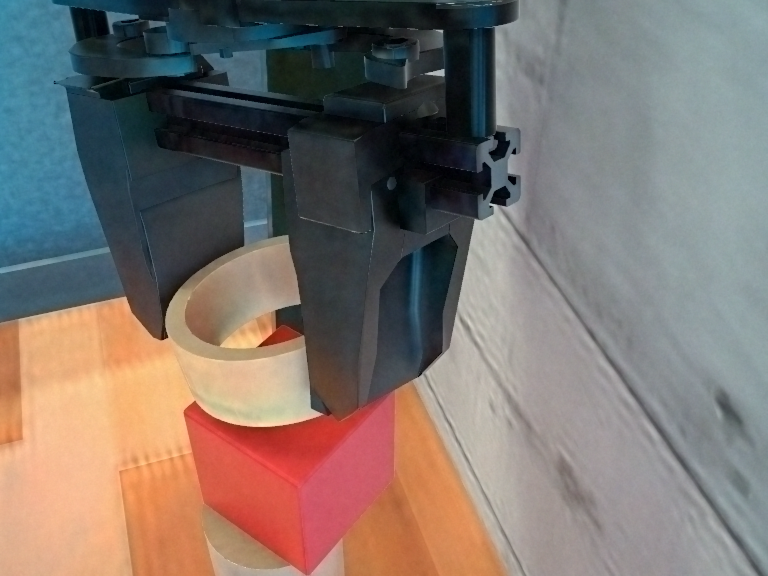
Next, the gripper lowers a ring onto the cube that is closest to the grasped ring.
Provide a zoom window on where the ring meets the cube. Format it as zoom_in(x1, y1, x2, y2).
zoom_in(60, 220, 410, 570)
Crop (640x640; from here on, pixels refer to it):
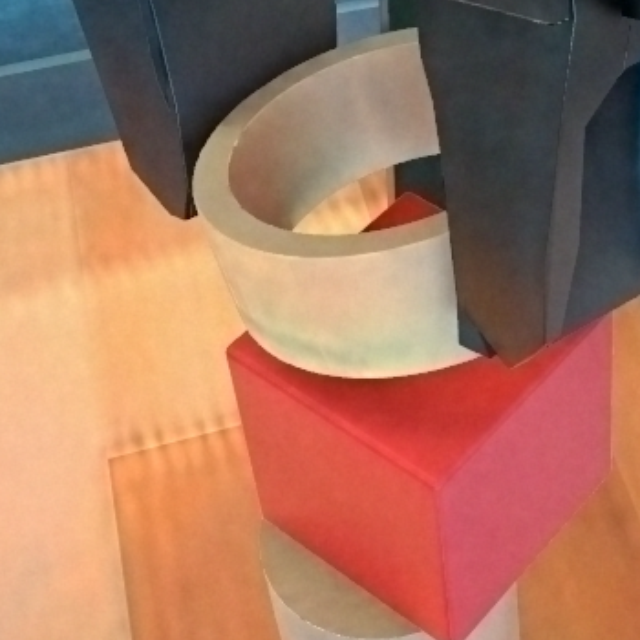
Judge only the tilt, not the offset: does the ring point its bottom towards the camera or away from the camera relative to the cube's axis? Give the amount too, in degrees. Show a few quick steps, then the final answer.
Bottom at (426, 244)
10 mm back along its center line: (402, 168)
If it were straight, that would be at (419, 176)
The difference has a component of 12.7 px away from the camera
At about 6.86 px/mm, that's 12.7 / 6.86 = 1.9 mm
Its tail end leans asin(1.9 / 10) = 11° that way, so its bottom points towards the camera
Answer: Towards, 11°
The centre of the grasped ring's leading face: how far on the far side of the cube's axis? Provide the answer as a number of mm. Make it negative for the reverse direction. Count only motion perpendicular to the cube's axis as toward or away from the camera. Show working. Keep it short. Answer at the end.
Bottom at (426, 244), cube at (421, 324)
Gap along the axis ≈ 5.5 mm
Pushed straight on, it lands at (430, 279)
Its miss has a component of 43.9 px away from the camera
Scale that way ≈ 7.11 px/mm
Offset = 43.9 / 7.11 = 6.2 mm
Answer: 6.2
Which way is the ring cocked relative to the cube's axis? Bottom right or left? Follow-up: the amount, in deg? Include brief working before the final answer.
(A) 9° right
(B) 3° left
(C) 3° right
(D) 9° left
Bottom at (426, 244)
10 mm back along its center line: (402, 168)
If it were straight, that would be at (419, 176)
The difference has a component of 15.6 px left
At about 9.93 px/mm, that's 15.6 / 9.93 = 1.6 mm
Its tail end leans asin(1.6 / 10) = 9° that way, so its bottom points right
Answer: A
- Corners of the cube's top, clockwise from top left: (219, 347), (408, 185), (617, 302), (436, 491)
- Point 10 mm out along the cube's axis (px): (413, 259)
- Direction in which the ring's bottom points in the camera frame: [0.19, 0.82, 0.54]
